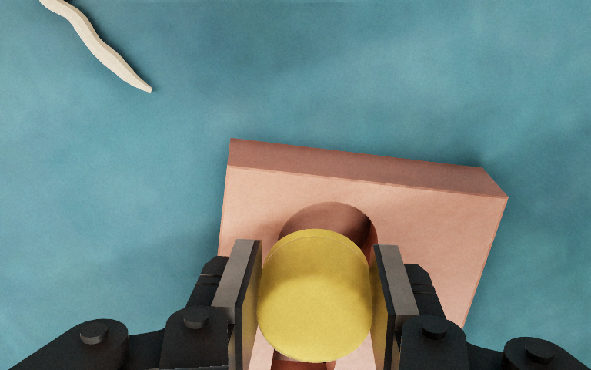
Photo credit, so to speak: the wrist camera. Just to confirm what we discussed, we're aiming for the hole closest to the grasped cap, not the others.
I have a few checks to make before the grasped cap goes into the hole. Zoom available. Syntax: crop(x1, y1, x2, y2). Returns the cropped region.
crop(190, 140, 420, 370)
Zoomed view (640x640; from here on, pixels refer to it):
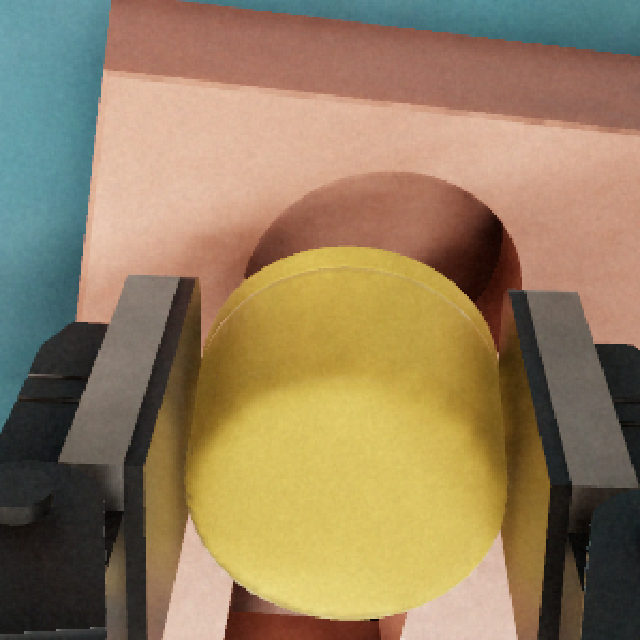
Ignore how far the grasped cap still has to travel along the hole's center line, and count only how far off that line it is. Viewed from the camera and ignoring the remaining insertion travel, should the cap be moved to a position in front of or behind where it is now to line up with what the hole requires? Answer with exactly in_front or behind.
behind
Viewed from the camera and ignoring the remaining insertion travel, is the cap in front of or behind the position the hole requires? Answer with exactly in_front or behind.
in_front
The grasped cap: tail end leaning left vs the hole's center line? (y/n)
Yes
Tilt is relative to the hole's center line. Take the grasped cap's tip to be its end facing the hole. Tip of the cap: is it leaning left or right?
Right.
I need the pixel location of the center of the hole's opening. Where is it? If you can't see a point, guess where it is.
(382, 296)
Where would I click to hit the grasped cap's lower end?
(349, 375)
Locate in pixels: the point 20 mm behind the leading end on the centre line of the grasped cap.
(344, 502)
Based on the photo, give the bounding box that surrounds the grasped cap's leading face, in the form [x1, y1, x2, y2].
[202, 246, 498, 493]
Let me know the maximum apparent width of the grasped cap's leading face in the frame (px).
297 px
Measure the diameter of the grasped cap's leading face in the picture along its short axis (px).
246 px
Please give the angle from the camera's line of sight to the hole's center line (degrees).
33°
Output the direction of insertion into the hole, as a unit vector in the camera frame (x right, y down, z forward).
[-0.06, -0.43, 0.90]
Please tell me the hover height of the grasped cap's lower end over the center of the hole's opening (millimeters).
15.6 mm
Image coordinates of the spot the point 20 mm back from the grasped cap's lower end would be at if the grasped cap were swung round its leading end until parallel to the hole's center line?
(370, 501)
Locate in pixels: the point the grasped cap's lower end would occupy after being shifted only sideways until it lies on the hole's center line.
(399, 377)
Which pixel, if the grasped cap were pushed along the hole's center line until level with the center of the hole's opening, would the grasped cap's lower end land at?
(336, 294)
